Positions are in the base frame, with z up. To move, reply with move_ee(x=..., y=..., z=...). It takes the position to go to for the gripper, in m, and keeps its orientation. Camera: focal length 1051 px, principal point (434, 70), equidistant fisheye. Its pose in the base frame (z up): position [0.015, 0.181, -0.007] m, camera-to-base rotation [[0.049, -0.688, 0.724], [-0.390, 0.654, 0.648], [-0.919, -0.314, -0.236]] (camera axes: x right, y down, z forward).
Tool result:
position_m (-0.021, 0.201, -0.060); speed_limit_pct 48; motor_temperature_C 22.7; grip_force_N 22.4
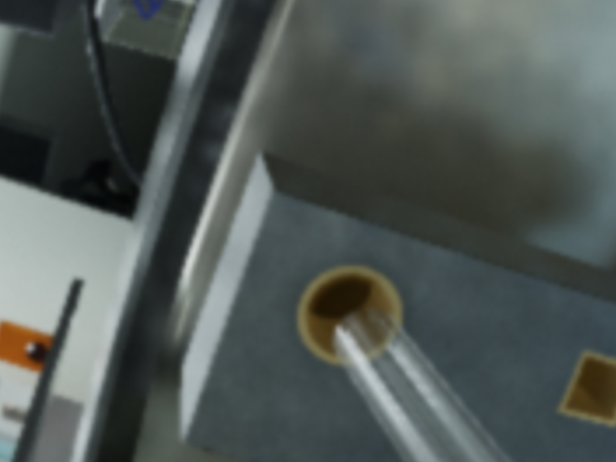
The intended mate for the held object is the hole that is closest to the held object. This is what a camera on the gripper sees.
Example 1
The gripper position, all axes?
(-0.021, 0.201, -0.060)
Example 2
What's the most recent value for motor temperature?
22.7 C
